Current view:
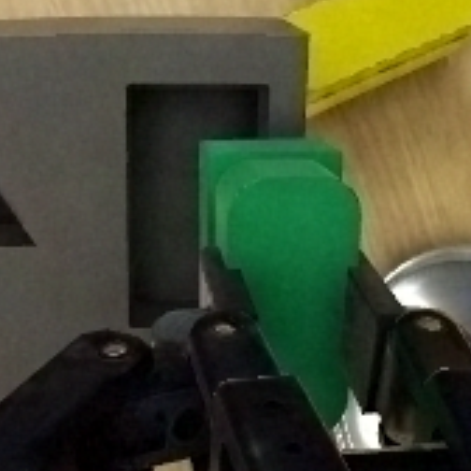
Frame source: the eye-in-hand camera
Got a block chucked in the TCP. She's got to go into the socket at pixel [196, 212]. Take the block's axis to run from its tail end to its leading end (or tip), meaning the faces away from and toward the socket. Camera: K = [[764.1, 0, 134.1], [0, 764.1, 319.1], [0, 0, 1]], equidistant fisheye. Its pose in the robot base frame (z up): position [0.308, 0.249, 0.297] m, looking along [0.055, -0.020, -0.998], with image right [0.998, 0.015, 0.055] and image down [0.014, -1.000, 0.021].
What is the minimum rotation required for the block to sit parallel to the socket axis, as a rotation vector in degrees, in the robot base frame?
[6, 0, 0]
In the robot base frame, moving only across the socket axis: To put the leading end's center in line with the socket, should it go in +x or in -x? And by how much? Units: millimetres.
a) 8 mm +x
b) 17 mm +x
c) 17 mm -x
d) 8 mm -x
c
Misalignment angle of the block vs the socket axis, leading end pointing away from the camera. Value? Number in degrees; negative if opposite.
5.5
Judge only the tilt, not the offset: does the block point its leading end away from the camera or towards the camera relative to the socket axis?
away
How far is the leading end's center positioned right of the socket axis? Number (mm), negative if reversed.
12
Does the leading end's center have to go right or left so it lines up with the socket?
left
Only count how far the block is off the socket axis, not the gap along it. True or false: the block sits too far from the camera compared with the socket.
True
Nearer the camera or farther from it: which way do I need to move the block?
Nearer the camera.
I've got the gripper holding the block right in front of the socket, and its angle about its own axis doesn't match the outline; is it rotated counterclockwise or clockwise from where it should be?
It's rotated 1.6° counterclockwise from where it should be.
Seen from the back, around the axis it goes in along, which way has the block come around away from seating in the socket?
Counterclockwise
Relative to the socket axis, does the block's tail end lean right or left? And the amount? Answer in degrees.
right, 2.3°
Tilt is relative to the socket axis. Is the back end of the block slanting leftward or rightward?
It slants rightward.
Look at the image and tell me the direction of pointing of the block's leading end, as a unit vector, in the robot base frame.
[0.03, 0.36, -0.93]
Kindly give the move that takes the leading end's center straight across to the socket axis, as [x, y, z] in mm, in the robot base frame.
[-17.1, 9.5, 4.2]
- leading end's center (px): [261, 260]
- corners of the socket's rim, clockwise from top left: [125, 83], [270, 84], [256, 326], [128, 328]
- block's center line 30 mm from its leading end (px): [283, 302]
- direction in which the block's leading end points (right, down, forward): [-0.01, -0.38, 0.93]
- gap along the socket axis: 6 mm
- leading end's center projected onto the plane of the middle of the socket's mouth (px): [257, 252]
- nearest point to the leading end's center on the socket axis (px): [197, 220]
